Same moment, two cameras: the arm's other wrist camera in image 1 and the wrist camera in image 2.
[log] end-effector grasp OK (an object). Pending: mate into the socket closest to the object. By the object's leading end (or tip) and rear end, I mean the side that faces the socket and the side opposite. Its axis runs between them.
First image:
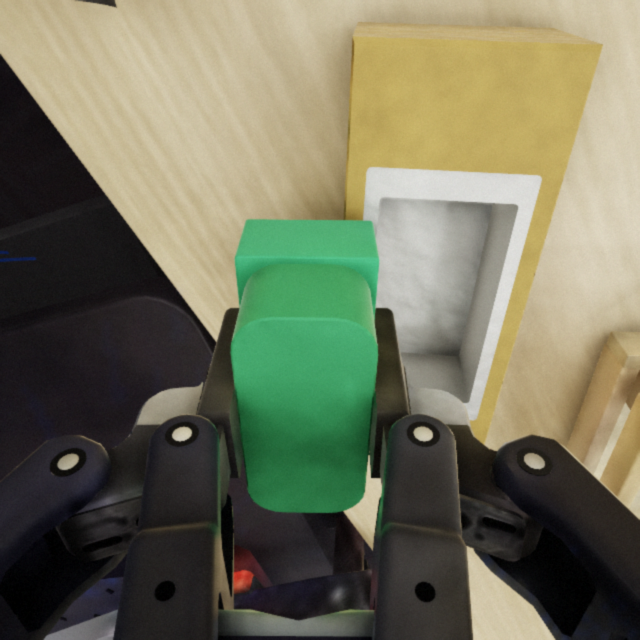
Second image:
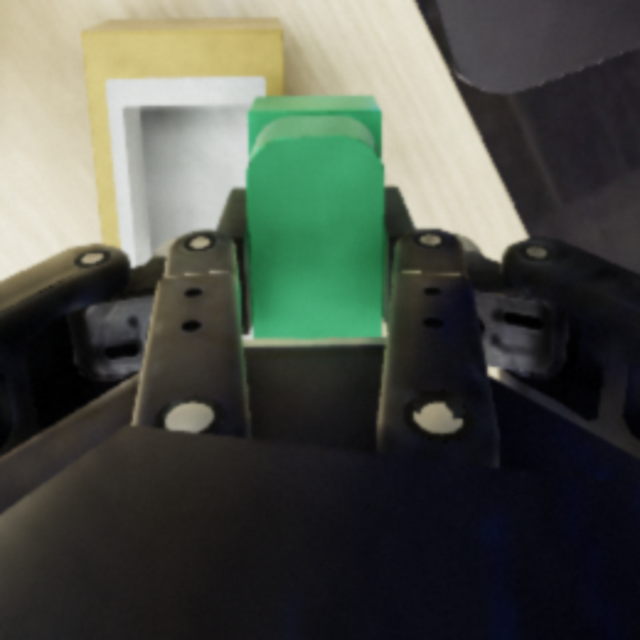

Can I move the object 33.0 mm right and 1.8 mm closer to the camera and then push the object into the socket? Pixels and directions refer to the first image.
No. Swing the object's rear end 5° left, pivoting on its leading end. Then make that move, and push it straight in.
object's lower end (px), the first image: (309, 324)
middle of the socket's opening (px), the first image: (429, 312)
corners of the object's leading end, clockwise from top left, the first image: (244, 219), (373, 220), (359, 405), (260, 404)
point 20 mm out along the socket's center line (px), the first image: (436, 358)
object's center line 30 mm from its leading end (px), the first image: (306, 401)
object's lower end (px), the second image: (315, 210)
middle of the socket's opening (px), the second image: (194, 221)
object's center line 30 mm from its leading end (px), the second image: (316, 257)
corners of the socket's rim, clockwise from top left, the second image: (122, 106), (252, 103), (258, 323), (141, 330)
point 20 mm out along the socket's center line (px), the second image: (187, 253)
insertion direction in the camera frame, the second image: [-0.10, -0.28, 0.96]
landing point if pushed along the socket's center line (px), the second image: (314, 204)
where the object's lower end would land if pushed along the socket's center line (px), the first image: (311, 315)
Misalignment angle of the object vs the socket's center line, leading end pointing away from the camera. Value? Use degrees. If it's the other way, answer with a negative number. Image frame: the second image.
1
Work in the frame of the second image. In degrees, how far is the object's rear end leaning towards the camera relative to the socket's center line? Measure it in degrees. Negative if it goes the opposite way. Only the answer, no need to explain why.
1
